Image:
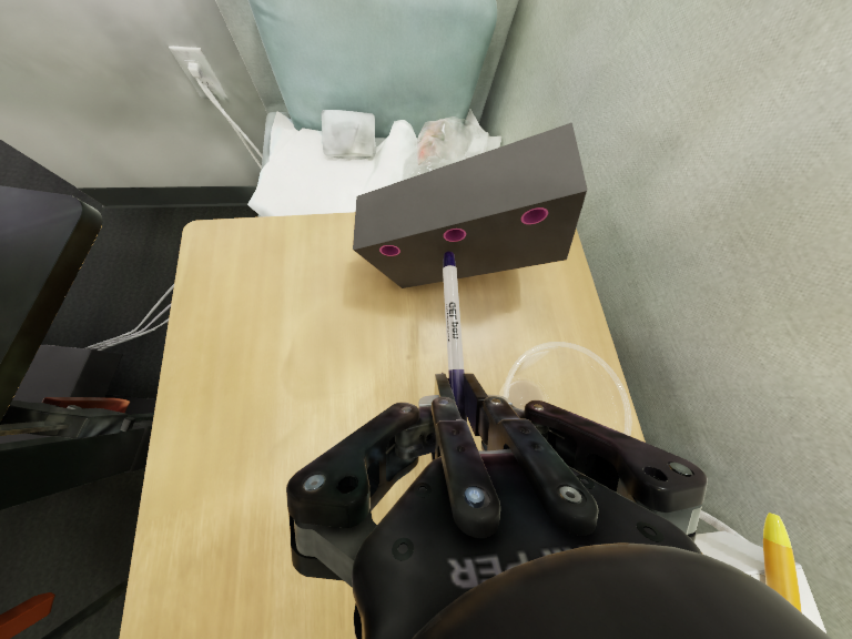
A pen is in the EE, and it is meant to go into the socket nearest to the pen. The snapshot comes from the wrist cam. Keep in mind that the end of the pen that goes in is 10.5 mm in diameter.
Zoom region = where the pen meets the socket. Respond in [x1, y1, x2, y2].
[390, 190, 510, 310]
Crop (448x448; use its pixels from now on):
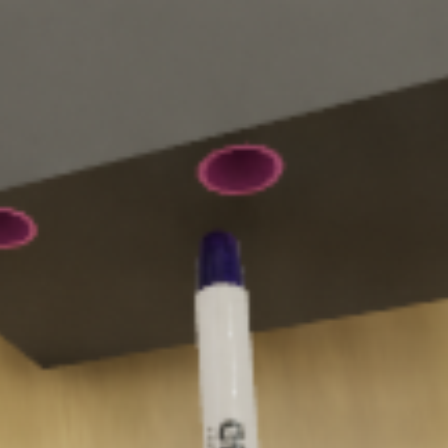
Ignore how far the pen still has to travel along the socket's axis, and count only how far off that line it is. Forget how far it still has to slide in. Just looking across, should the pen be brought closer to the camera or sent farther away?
closer
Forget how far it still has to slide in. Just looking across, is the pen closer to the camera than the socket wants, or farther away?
farther away
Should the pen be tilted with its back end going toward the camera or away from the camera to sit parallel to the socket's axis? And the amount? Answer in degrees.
away, 2°
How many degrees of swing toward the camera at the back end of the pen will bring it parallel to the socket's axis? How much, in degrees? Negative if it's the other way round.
-2
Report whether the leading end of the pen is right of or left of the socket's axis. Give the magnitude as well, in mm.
left, 5.3 mm
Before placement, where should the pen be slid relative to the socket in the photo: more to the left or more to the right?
It should be slid more to the right.
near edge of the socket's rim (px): x=239, y=148
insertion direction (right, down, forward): [-0.01, -0.96, 0.27]
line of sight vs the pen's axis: 58°
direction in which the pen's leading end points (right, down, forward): [-0.02, -0.95, 0.30]
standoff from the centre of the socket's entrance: 8.9 mm
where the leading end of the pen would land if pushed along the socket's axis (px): x=215, y=198
